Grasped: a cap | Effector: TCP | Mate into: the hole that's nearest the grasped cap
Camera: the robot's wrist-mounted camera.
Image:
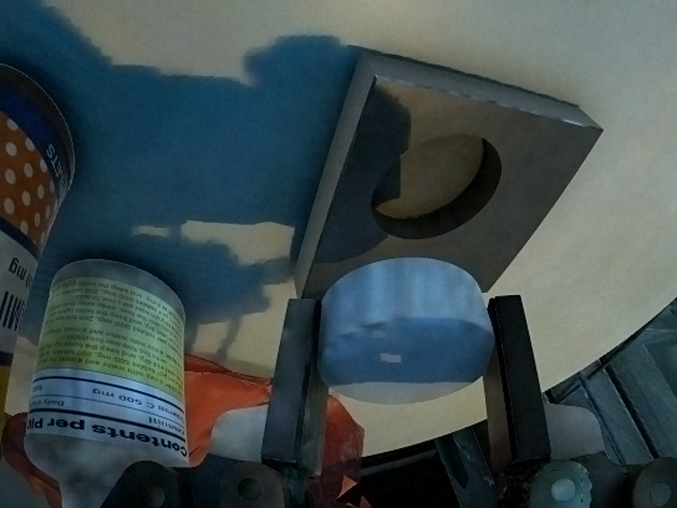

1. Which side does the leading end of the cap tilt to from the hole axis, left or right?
right
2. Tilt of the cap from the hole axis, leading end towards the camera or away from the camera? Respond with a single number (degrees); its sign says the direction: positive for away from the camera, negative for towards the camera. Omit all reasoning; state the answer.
+12.6
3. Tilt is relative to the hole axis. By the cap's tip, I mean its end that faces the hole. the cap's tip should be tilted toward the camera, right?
yes
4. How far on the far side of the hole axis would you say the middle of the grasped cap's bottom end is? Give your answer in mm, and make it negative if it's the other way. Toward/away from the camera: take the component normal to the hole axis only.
+1
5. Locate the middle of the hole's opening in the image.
[439, 192]
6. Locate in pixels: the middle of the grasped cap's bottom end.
[402, 314]
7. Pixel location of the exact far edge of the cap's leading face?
[423, 352]
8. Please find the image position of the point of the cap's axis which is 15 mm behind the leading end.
[408, 367]
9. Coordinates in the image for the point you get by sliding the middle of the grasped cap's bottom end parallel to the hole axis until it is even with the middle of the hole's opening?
[370, 224]
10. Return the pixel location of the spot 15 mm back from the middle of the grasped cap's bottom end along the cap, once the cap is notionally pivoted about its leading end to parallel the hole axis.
[422, 369]
